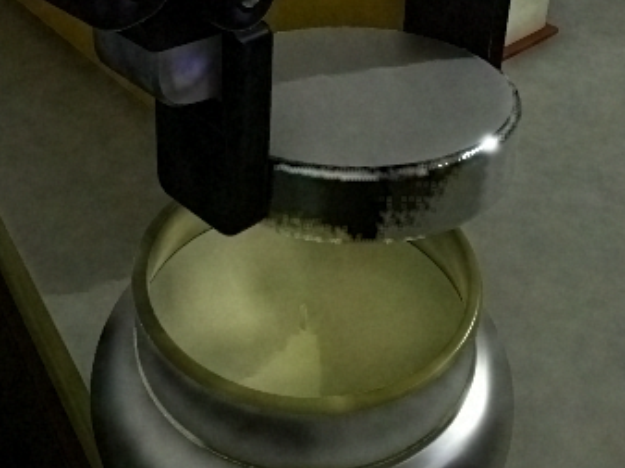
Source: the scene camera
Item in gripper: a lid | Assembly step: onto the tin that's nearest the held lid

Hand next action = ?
Swing the lid's rear end 2° right and 7° toward the camera, pivoting on its leading end. Move the lid 0.63 cm left and 2.58 cm toward the camera. Then push it straight on.
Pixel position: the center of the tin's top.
(306, 260)
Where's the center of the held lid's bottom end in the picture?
(348, 148)
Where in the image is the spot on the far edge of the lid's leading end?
(351, 80)
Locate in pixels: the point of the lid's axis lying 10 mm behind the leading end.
(349, 102)
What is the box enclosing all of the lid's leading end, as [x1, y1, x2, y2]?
[185, 80, 514, 244]
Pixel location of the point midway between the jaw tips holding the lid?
(343, 163)
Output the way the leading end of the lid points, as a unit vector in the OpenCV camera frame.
[0.01, 0.92, 0.39]
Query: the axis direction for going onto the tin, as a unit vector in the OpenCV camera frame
[-0.02, 0.86, 0.51]
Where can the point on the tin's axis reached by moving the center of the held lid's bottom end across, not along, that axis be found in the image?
(308, 236)
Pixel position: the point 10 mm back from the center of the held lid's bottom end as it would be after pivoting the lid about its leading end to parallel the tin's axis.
(351, 106)
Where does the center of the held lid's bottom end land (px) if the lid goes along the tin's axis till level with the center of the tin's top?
(346, 171)
